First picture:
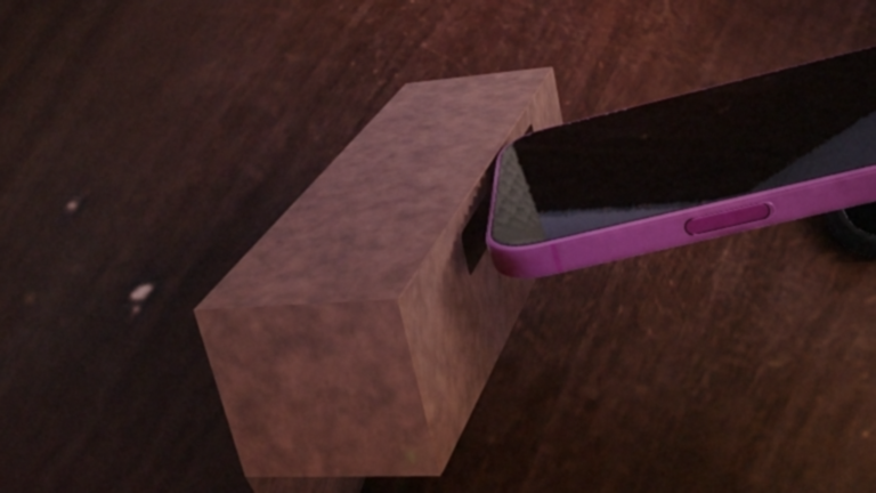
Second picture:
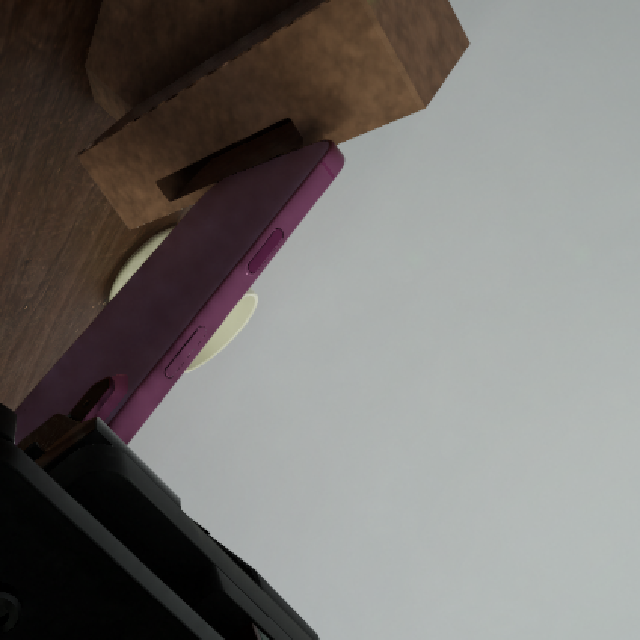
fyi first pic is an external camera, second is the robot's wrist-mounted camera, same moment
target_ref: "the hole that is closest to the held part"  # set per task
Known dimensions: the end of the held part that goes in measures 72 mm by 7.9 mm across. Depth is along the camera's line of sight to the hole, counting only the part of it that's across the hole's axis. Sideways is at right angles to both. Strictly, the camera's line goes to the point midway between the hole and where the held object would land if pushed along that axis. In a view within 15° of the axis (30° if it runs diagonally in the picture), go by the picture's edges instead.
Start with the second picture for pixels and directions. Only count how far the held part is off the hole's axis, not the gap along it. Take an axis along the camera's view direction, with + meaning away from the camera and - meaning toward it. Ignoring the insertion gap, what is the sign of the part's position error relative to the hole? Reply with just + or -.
-
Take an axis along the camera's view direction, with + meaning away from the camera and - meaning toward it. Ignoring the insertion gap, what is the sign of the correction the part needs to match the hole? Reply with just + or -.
+
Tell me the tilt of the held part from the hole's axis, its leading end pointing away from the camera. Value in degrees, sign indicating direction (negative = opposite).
-12
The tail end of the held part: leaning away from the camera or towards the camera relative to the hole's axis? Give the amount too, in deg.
away, 12°
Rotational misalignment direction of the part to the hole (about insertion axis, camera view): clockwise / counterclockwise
counterclockwise
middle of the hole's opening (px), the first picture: x=503, y=193
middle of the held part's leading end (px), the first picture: x=494, y=207
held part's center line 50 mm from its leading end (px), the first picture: x=701, y=157
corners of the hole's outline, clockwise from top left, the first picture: x=531, y=122, x=538, y=159, x=469, y=277, x=460, y=234
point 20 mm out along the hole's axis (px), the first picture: x=577, y=186
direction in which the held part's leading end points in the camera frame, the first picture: [-0.95, 0.22, 0.21]
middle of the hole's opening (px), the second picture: x=222, y=164
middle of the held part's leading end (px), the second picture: x=278, y=165
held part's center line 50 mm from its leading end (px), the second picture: x=200, y=259
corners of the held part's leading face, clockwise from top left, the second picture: x=225, y=175, x=330, y=135, x=343, y=153, x=236, y=190
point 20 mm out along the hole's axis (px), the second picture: x=197, y=191
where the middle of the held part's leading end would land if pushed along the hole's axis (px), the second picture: x=285, y=157
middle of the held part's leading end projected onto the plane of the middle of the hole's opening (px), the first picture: x=470, y=209
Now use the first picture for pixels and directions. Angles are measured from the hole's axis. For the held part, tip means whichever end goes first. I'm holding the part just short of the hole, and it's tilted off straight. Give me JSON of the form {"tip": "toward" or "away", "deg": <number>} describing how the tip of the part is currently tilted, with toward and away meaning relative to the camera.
{"tip": "toward", "deg": 8}
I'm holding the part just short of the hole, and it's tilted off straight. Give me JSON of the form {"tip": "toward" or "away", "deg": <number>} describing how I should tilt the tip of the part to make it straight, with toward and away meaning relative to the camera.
{"tip": "away", "deg": 8}
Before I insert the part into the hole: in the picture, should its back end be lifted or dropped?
Dropped
